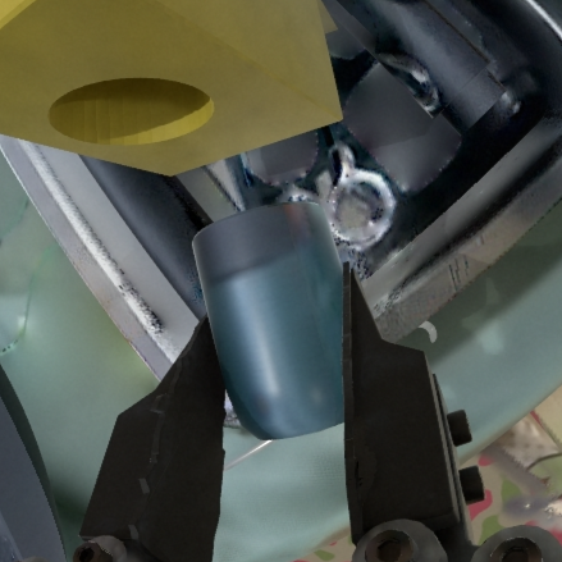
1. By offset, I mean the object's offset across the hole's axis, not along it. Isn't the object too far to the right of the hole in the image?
Yes

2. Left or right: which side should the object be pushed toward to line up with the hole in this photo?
left

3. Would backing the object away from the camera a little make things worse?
Yes

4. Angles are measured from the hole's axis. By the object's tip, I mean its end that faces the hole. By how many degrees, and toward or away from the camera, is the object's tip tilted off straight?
6 degrees, away from the camera.

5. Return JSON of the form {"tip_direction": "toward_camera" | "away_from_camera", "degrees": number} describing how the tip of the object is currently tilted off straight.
{"tip_direction": "away_from_camera", "degrees": 6}

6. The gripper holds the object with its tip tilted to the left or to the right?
The tip is tilted to the left.

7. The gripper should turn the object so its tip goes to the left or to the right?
So the tip goes to the right.
